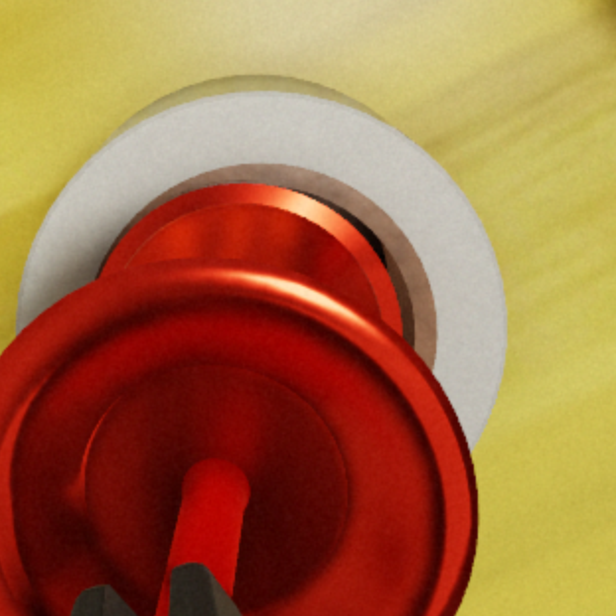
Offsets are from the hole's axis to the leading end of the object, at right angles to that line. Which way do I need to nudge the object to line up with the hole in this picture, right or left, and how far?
Right, 3.5 mm

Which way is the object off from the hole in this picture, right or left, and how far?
Left, 3.5 mm

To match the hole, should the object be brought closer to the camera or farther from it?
Farther

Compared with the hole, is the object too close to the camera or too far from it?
Too close

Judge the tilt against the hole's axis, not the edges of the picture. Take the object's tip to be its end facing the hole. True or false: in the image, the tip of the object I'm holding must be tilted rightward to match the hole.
False

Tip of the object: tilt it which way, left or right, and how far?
4.4° to the left
